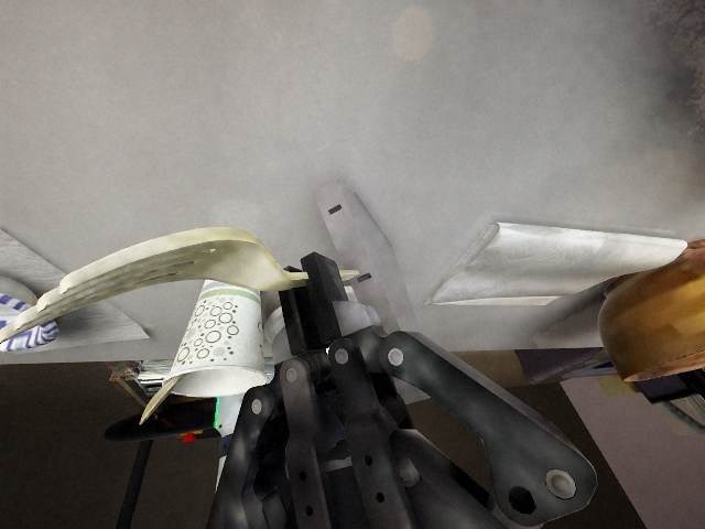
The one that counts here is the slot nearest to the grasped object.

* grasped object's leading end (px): [352, 274]
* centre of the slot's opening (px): [363, 277]
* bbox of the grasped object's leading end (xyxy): [345, 269, 359, 280]
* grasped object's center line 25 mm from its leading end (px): [339, 276]
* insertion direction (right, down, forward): [0.33, 0.00, 0.94]
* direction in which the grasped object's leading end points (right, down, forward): [0.31, 0.01, 0.95]
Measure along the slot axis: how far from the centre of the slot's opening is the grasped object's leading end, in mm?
Can't tell exactly from this far: about 3 to 23 mm. A closer look would settle it.
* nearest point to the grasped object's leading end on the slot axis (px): [358, 278]
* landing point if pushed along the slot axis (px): [358, 274]
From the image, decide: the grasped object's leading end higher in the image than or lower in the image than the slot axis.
higher
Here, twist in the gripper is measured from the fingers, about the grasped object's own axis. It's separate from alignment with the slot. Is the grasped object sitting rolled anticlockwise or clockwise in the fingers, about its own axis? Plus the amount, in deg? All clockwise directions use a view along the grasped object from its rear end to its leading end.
anticlockwise, 2°
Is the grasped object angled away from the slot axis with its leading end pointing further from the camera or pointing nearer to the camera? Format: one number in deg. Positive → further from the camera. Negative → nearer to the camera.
1
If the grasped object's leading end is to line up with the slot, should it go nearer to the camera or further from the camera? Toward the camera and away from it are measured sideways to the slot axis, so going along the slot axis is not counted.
nearer
